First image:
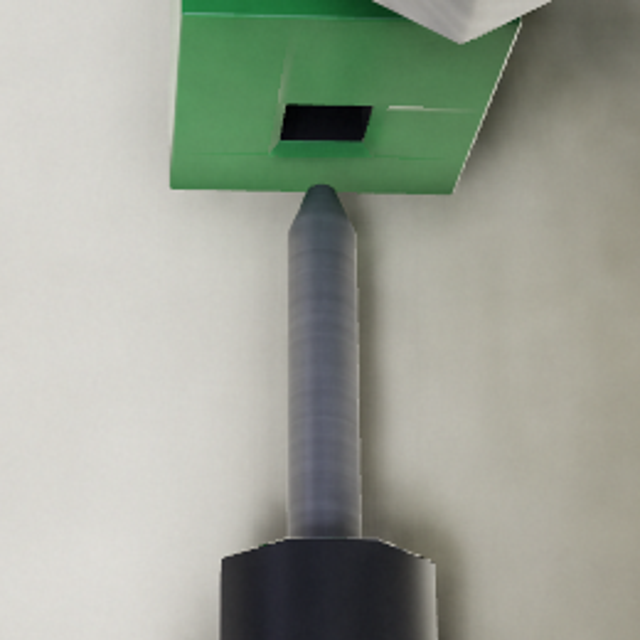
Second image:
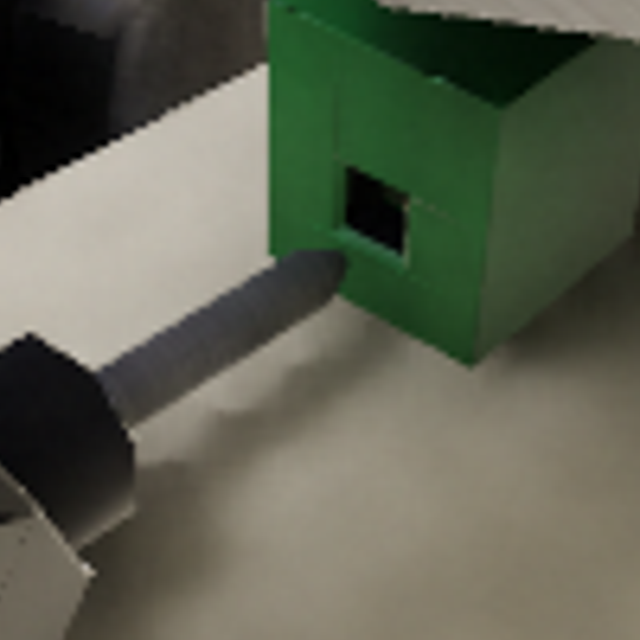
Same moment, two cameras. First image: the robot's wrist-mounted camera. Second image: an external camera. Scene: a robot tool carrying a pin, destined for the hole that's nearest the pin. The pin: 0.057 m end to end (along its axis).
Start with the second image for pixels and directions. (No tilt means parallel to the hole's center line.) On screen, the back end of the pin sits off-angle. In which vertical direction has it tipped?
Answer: Up
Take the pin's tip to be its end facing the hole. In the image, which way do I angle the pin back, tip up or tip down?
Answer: Tip up
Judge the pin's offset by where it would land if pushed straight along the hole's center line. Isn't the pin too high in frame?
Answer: No
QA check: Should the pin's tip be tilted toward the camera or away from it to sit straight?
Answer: The tip should be tilted 3.0° toward the camera.
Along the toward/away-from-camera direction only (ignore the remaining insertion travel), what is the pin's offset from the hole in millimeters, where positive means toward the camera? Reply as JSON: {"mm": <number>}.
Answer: {"mm": -2.1}
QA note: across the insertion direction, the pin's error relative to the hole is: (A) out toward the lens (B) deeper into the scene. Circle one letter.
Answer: B
